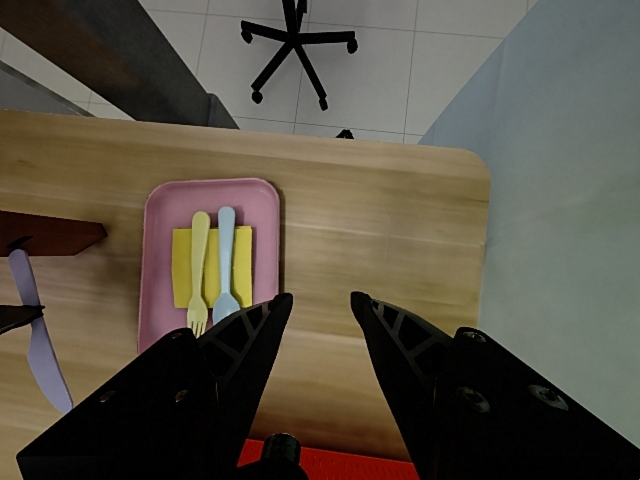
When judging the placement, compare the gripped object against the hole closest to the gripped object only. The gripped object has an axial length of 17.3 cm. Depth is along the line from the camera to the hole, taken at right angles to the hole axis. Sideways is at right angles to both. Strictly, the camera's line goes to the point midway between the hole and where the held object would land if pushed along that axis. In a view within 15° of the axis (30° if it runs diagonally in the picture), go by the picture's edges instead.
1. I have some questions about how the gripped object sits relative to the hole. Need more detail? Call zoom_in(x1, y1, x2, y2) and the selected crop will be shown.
zoom_in(0, 210, 120, 330)
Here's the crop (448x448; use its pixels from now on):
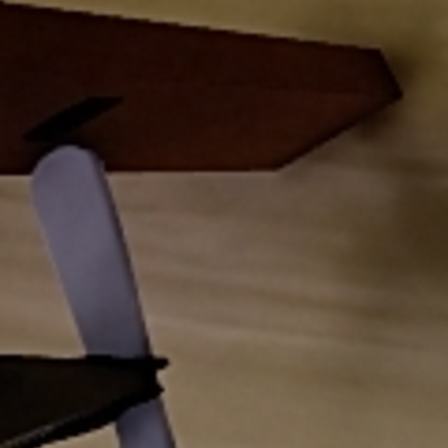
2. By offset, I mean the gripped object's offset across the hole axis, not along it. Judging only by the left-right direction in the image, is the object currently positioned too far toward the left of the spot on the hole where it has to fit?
Yes
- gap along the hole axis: 2.3 mm
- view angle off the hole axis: 62 deg
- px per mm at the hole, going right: 6.8
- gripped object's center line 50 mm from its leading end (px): [101, 310]
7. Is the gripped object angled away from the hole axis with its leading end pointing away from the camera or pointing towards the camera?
away
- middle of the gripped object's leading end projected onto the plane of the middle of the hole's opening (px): [53, 144]
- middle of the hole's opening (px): [70, 118]
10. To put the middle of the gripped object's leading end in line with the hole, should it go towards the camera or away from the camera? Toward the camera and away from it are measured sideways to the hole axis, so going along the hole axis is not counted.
towards
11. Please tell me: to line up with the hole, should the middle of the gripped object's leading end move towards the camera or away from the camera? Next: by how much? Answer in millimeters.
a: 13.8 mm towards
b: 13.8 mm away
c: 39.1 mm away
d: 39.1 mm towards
a
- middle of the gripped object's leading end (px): [57, 151]
